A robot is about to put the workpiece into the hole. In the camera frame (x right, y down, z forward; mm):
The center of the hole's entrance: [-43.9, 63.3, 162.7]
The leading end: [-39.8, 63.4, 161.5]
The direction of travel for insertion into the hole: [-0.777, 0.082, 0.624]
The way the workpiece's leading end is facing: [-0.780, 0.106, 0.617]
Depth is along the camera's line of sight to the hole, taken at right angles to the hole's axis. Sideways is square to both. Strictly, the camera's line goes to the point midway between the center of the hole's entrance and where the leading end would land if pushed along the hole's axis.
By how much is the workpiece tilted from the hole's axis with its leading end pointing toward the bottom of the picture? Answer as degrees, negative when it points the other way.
1
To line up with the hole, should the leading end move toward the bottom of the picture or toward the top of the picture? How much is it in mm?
0 mm
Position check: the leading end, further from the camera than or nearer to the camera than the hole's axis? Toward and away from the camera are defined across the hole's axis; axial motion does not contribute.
Further
